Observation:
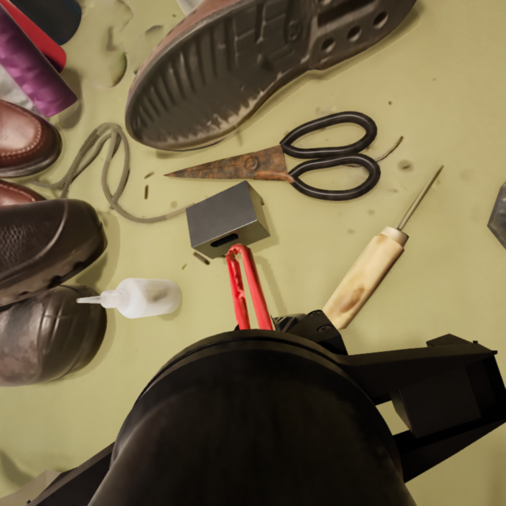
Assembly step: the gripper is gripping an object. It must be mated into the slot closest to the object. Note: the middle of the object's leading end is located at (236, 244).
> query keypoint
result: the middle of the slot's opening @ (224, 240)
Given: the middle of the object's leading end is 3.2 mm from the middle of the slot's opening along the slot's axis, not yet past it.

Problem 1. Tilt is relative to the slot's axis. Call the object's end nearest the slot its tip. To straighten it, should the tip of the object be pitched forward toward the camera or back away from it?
The tip should be pitched forward toward the camera.
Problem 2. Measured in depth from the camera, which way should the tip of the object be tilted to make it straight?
Toward the camera
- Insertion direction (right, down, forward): [-0.23, -0.88, 0.41]
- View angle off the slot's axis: 62°
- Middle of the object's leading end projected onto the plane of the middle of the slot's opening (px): (235, 241)
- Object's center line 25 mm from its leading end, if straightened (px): (242, 273)
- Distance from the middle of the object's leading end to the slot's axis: 10.0 mm
